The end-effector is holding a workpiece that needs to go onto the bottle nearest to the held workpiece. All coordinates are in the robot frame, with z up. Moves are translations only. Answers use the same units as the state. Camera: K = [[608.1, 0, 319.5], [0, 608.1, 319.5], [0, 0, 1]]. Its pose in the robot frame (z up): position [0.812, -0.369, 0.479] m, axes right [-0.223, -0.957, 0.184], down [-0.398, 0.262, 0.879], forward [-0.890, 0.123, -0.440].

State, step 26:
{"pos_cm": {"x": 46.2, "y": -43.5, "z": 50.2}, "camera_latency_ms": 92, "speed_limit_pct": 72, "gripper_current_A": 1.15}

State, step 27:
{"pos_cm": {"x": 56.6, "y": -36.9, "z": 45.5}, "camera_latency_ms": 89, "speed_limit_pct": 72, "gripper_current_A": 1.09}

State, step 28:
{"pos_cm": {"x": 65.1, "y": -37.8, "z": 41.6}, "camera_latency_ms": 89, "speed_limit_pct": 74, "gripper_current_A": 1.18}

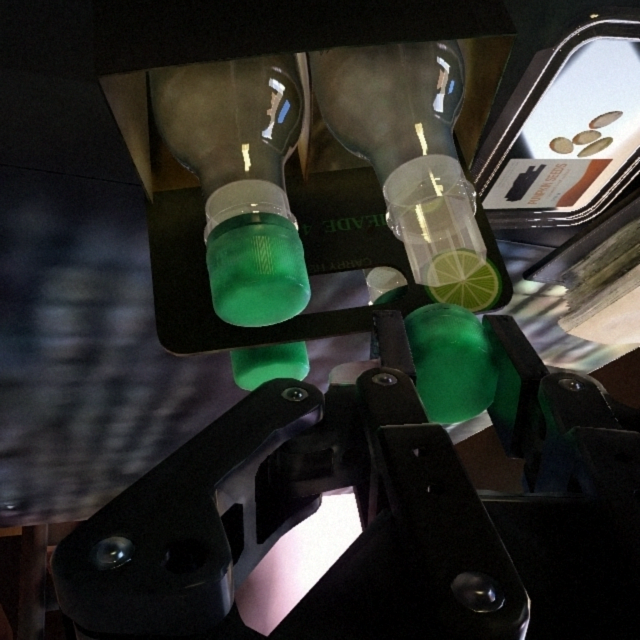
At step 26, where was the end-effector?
{"x": 46.2, "y": -43.5, "z": 50.2}
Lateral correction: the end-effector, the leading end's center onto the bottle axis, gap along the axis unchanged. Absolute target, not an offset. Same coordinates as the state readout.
{"x": 66.3, "y": -38.6, "z": 41.6}
